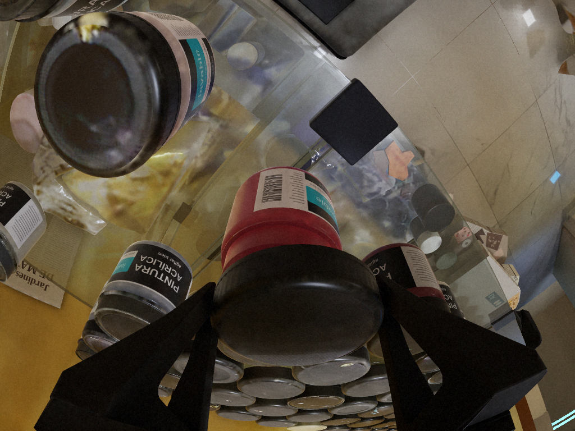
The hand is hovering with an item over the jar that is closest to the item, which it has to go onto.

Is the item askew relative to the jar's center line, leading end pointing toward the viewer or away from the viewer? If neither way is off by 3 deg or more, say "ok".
ok
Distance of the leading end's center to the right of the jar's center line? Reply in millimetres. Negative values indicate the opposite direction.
+7
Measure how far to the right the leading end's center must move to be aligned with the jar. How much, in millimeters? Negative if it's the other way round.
-7
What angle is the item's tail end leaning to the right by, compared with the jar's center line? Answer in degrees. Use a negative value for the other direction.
+1
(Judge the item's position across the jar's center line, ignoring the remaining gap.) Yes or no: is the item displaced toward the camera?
Yes
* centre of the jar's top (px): [280, 287]
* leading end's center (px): [296, 304]
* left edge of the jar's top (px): [221, 285]
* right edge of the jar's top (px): [340, 286]
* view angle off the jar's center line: 51 deg
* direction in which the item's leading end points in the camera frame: [-0.02, -0.59, 0.81]
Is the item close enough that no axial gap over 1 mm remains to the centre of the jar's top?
no
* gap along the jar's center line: 21 mm
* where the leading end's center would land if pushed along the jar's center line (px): [295, 268]
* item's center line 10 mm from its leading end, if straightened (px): [297, 324]
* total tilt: 2 deg
